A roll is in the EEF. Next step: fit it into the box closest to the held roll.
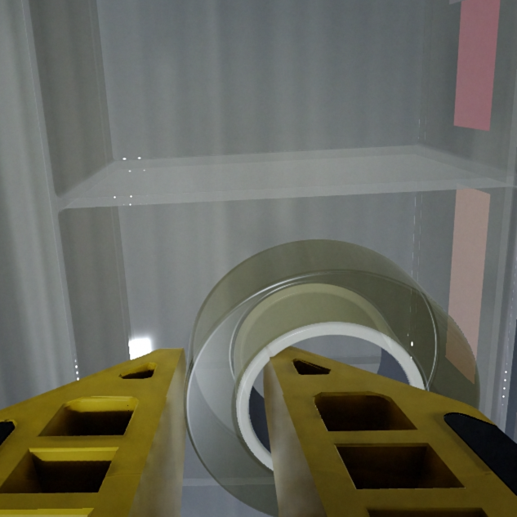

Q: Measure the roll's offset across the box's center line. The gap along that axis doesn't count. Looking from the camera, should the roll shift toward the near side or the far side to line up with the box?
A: Near side

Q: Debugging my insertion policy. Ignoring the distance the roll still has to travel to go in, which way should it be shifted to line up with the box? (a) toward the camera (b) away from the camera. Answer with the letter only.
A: a

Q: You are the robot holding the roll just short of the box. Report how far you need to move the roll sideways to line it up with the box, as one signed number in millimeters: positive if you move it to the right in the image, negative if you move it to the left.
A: -4.6 mm

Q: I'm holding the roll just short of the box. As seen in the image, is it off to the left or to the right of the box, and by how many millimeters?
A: To the right, 4.6 mm

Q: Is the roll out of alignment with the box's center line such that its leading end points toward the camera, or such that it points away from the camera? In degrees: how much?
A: toward, 0.6 degrees

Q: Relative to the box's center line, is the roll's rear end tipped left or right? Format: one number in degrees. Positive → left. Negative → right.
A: -0.2
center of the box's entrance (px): [287, 348]
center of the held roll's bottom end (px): [312, 355]
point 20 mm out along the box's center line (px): [303, 408]
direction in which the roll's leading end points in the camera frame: [0.03, -0.25, 0.97]

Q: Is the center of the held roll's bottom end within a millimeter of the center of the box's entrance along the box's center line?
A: yes
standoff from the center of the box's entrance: 0.5 mm
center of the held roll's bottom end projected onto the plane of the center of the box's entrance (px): [311, 354]
